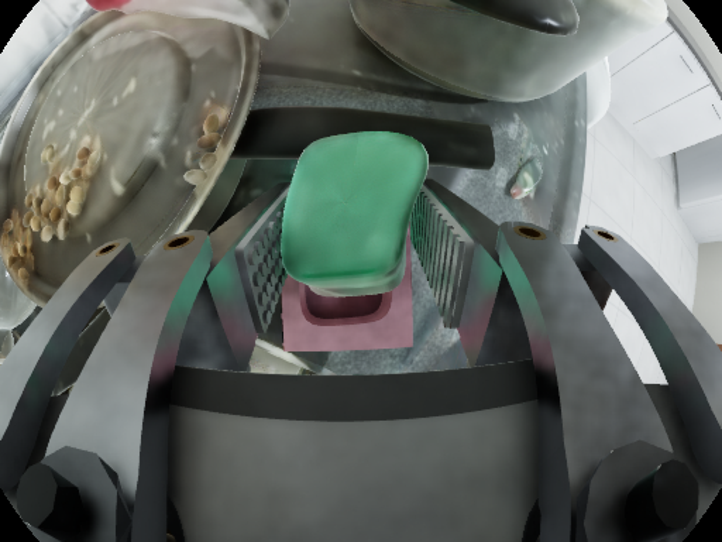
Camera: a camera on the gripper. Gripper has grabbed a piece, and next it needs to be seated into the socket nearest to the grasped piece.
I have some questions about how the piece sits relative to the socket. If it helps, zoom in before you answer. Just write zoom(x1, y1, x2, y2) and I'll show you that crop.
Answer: zoom(180, 110, 450, 380)
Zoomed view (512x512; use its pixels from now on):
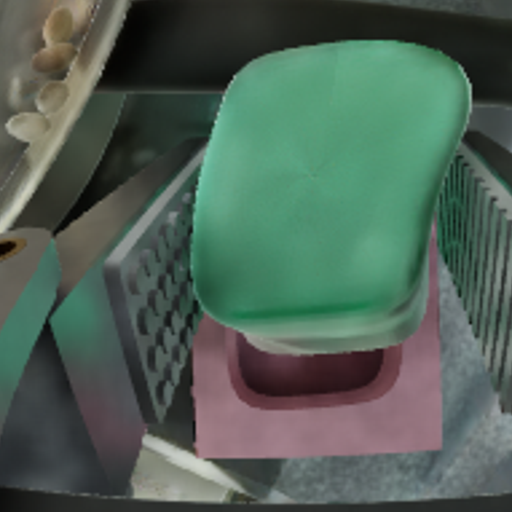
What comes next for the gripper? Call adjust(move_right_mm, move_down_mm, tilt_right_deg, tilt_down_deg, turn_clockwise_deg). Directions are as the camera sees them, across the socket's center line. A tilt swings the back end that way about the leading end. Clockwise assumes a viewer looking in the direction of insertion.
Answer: adjust(-2.6, 12.5, 5, 4, 0)
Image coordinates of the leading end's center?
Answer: (332,242)
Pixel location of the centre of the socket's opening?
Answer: (316,305)
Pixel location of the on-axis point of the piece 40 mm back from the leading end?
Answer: (329,178)
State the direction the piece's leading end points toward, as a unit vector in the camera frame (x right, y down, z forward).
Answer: [-0.01, 0.11, 0.99]
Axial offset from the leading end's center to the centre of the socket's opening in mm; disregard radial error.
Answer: Unclear when looking along the axis: about 9 to 23 mm. A look from the side would help.
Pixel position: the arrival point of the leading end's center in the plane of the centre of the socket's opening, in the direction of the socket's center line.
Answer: (326,254)
